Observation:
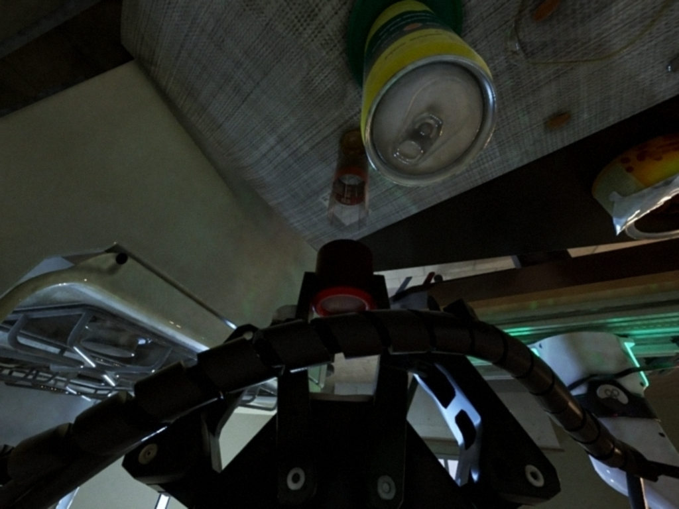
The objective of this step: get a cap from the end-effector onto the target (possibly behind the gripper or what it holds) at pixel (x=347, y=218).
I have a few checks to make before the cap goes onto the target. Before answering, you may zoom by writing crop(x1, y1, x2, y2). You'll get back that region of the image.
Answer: crop(260, 160, 430, 330)
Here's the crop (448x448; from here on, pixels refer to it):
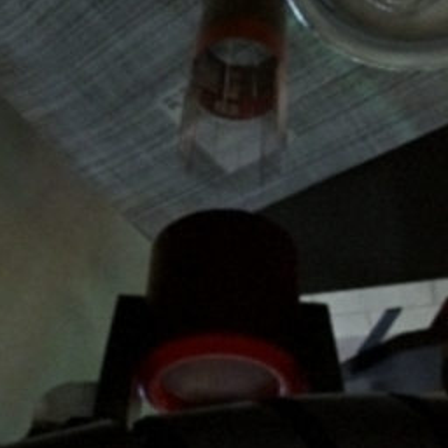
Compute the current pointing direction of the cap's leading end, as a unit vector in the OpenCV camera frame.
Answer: [0.02, -0.74, 0.67]
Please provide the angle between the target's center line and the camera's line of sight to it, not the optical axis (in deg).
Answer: 42°
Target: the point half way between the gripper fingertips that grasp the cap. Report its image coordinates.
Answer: [223, 326]
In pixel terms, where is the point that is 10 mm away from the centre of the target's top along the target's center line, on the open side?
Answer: [228, 178]
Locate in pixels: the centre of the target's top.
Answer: [230, 154]
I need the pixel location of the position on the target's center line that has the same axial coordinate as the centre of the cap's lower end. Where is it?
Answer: [221, 255]
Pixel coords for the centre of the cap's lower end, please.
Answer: [223, 260]
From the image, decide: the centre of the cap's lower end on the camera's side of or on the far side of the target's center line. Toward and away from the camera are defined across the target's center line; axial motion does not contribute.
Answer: far side
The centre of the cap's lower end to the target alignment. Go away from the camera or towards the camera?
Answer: towards
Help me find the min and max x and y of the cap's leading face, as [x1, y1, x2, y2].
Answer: [150, 207, 297, 305]
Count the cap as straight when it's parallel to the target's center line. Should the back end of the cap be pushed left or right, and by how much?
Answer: Left, 3°
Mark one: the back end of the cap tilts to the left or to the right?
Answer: right
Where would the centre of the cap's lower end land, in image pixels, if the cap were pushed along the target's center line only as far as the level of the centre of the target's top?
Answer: [232, 160]
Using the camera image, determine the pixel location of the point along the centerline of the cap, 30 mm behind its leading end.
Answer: [222, 359]
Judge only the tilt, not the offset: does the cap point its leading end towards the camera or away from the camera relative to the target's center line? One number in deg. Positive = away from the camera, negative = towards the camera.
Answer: 3
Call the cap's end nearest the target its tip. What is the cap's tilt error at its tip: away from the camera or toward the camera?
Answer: The tip is off by 3° away from the camera.
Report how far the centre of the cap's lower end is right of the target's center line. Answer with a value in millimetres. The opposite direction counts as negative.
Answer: 0.6
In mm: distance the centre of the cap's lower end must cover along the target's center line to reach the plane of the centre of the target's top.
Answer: 38.3 mm
